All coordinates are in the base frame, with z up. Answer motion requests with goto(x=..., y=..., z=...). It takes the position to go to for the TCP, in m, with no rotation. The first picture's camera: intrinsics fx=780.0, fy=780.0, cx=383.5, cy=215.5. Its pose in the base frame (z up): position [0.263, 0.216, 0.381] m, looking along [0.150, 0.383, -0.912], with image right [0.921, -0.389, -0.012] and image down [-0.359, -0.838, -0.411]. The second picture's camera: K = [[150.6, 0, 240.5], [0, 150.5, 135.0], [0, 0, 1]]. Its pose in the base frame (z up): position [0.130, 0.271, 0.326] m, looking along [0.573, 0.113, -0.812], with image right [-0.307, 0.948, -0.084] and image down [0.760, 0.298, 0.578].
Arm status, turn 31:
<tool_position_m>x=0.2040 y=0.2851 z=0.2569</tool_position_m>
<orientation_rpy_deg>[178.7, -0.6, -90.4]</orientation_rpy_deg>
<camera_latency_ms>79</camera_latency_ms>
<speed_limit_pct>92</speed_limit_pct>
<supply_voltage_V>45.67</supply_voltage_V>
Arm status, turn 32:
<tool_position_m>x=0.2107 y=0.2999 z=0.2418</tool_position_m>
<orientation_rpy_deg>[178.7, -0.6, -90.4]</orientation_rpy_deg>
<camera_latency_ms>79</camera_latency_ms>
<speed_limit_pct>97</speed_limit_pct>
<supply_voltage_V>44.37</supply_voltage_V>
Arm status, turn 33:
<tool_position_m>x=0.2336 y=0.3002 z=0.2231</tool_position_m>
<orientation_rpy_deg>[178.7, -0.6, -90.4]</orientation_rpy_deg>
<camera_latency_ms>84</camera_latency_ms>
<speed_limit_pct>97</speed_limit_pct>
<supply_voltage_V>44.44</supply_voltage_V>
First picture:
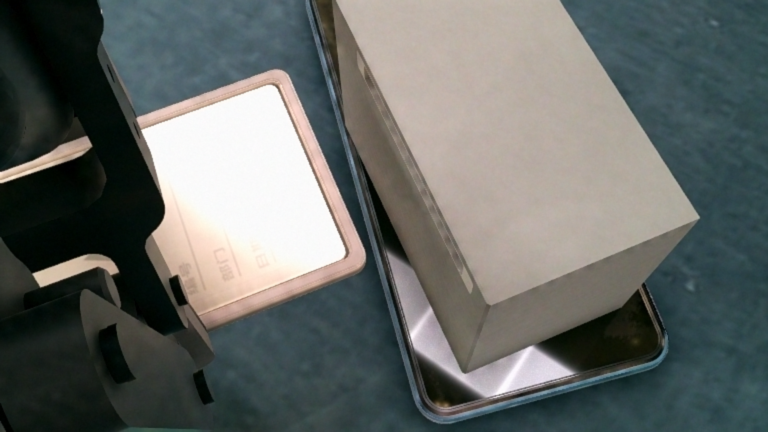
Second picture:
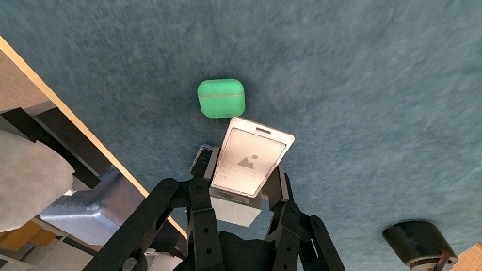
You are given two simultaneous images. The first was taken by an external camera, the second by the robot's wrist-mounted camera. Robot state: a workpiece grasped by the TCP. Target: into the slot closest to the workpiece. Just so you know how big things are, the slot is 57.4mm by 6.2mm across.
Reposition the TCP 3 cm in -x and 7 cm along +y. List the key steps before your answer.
Now at x=0.2336 y=0.3002 z=0.2231
Move by x=-0.0300 y=0.0700 z=0.0000
x: 0.2336 - 0.0300 = 0.2036
y: 0.3002 + 0.0700 = 0.3702
z: 0.2231 + 0.0000 = 0.2231
So: goto(x=0.2036, y=0.3702, z=0.2231)
